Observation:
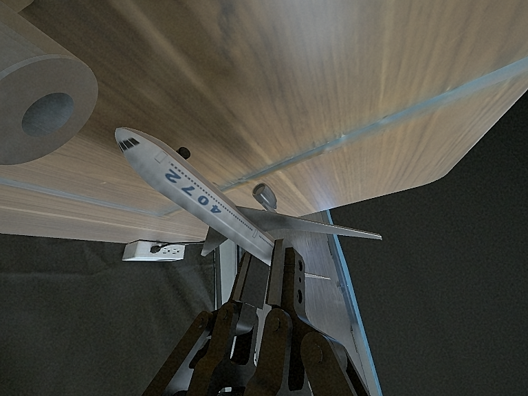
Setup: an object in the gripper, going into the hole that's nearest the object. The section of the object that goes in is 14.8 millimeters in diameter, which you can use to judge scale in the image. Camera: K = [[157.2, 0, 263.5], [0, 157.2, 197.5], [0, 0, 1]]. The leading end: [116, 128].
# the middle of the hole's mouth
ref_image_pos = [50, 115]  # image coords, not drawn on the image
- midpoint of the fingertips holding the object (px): [271, 256]
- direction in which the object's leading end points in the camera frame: [-0.54, -0.62, -0.57]
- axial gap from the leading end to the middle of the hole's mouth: 14.0 mm
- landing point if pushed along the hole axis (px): [59, 92]
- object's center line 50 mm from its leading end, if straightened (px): [235, 202]
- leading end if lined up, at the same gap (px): [106, 146]

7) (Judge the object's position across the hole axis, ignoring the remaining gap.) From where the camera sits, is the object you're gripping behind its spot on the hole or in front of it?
In front

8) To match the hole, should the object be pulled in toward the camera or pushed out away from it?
Pushed out

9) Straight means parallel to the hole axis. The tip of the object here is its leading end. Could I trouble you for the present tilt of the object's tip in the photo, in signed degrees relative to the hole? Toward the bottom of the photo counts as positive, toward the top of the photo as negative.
-9°

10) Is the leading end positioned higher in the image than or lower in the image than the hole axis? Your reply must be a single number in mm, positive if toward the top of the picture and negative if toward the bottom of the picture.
6.9

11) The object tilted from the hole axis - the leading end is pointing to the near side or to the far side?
near side
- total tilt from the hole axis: 12 degrees
